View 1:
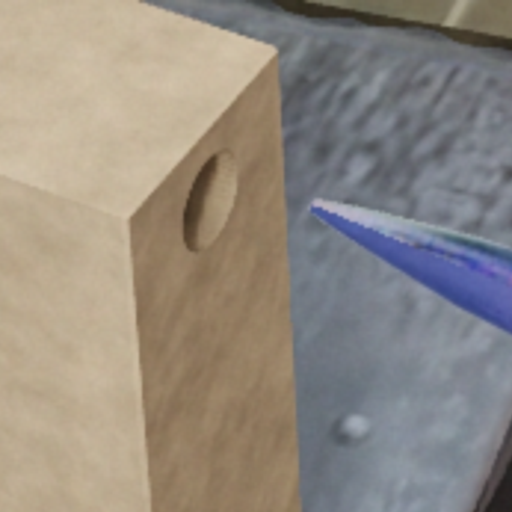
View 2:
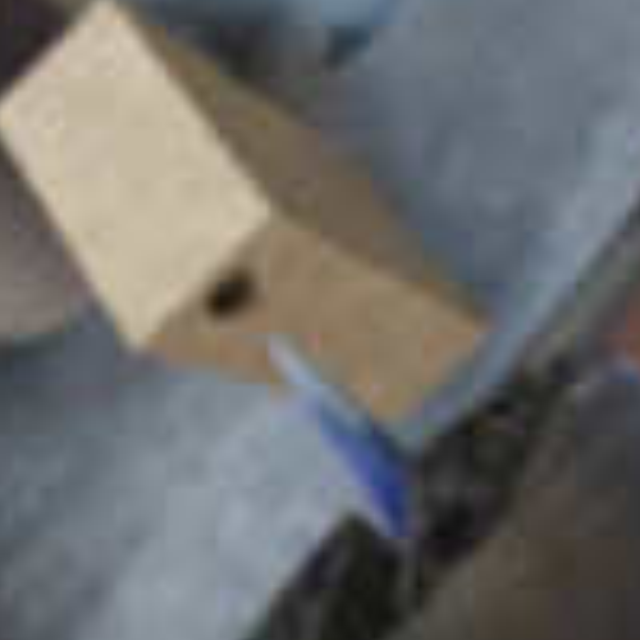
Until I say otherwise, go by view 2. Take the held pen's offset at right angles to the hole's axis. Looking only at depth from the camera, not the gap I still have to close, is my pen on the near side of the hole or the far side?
It's on the near side.
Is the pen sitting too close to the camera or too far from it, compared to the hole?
Too close
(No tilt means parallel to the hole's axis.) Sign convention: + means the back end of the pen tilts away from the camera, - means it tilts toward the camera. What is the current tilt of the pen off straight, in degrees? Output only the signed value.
+6
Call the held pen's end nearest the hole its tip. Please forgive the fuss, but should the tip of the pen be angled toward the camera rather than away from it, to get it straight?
No
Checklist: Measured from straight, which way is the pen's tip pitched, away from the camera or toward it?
The tip is pitched 6° toward the camera.
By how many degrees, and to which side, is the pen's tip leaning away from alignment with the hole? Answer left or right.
4 degrees, left
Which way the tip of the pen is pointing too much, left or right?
It points too much to the left.
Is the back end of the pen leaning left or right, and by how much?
Right, 4°
